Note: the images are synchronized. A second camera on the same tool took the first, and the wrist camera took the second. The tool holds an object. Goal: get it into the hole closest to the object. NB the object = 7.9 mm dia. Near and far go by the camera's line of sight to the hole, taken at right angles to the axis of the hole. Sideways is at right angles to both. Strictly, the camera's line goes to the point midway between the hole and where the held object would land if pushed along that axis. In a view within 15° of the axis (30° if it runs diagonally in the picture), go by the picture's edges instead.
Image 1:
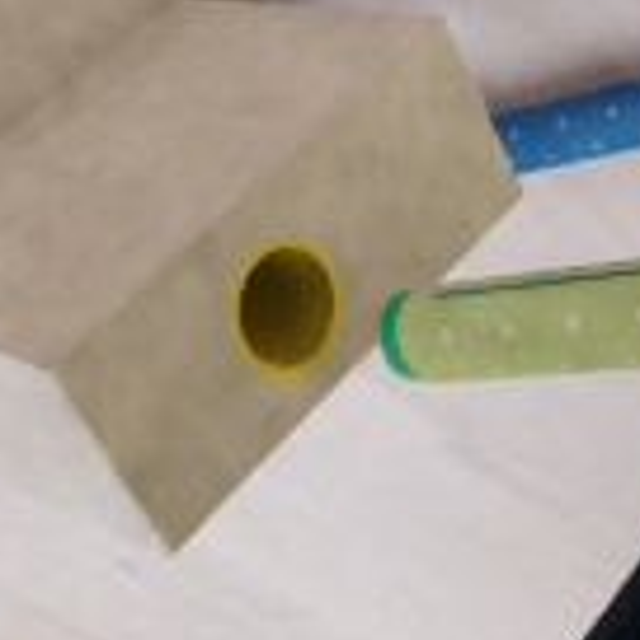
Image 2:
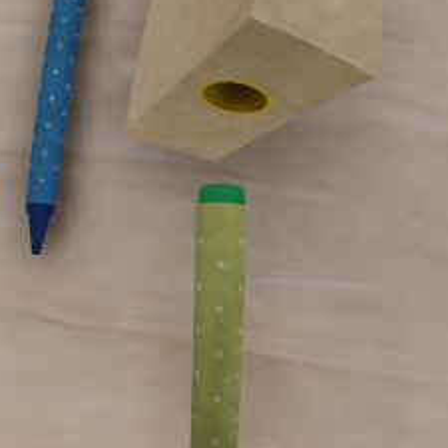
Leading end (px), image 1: [411, 335]
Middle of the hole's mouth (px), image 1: [287, 308]
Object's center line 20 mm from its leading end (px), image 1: [582, 319]
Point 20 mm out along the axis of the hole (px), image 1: [440, 344]
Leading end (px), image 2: [221, 187]
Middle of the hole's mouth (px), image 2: [234, 97]
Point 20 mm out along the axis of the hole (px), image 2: [218, 207]
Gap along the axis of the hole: 0.0165 m
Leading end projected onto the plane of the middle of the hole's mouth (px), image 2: [235, 98]
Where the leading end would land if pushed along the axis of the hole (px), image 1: [287, 306]

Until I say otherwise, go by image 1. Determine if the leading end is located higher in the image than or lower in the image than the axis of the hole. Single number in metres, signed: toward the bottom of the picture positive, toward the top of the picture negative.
-0.0001

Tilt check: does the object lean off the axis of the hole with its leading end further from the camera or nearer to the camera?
Further

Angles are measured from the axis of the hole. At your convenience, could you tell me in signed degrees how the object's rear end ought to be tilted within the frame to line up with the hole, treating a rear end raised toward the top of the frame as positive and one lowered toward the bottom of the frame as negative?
-11°

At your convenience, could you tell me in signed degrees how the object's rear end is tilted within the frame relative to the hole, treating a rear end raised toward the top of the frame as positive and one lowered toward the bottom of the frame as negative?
+11°
